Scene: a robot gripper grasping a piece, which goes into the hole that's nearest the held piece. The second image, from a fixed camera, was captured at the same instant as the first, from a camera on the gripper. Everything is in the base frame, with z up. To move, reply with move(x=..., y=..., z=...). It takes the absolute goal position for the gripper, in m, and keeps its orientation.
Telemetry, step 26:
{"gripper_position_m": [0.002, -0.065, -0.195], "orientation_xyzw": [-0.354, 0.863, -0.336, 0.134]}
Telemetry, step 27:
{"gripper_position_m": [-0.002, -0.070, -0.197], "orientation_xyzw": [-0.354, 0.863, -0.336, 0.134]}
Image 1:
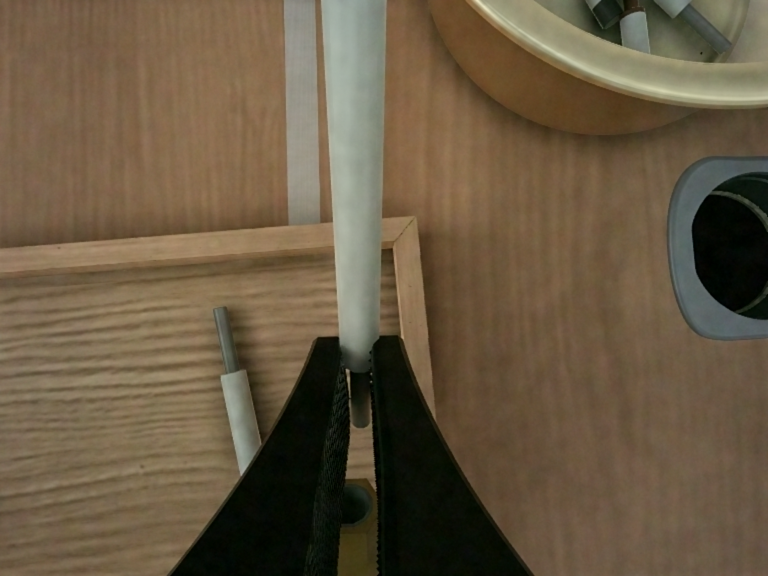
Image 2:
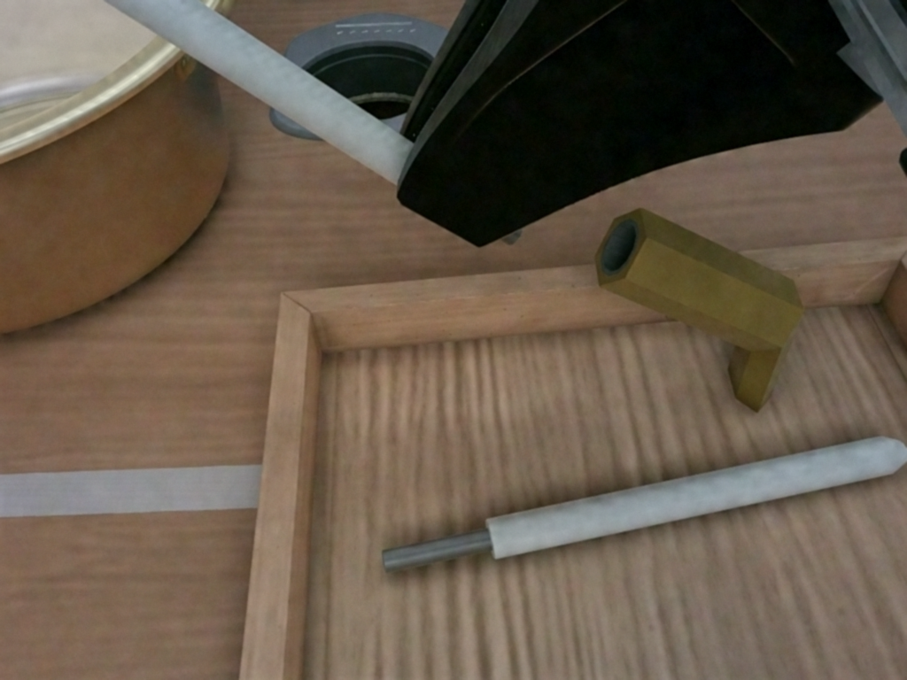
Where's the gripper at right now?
[-0.002, -0.070, -0.197]
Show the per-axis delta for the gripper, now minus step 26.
[-0.004, -0.005, -0.002]
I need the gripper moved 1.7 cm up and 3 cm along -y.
move(x=-0.002, y=-0.100, z=-0.180)
